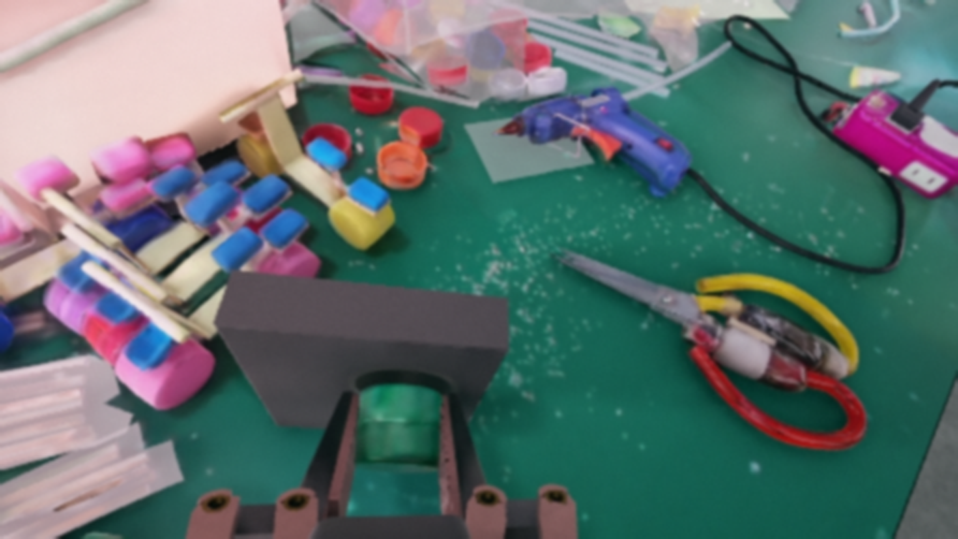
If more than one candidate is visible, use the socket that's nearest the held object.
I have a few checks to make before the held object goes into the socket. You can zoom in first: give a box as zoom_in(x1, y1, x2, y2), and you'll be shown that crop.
zoom_in(310, 310, 510, 510)
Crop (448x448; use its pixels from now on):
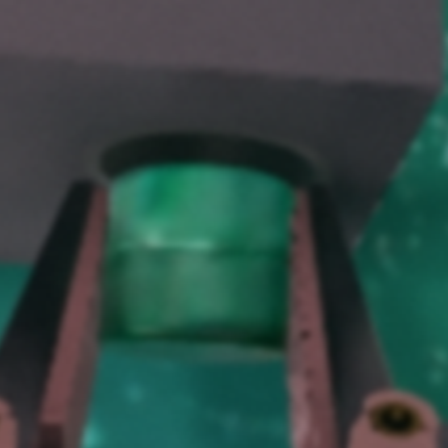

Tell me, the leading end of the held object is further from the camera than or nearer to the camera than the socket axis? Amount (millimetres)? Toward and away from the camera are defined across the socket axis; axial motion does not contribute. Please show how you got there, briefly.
Leading end at (205, 186), socket at (209, 172)
Gap along the axis ≈ 2.6 mm
Pushed straight in, it lands at (206, 172)
Its miss has a component of 0.0 px nearer to the camera
Scale that way ≈ 1.98 px/mm
Offset = 0.0 / 1.98 = 0.0 mm
Answer: 0.0 mm

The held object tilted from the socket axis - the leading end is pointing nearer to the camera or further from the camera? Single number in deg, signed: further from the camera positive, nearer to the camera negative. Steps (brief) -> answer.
If it were straight, the held object would be seen about 71° from end-on
It's seen about 76° from end-on
Its back end leans 76 - 71 = 5° further from the camera, so its leading end points nearer to the camera
Answer: -5
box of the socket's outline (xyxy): [98, 131, 317, 206]
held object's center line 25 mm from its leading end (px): (189, 342)
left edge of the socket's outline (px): (98, 164)
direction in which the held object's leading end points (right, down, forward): [0.02, -0.87, 0.49]
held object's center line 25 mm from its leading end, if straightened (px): (189, 340)
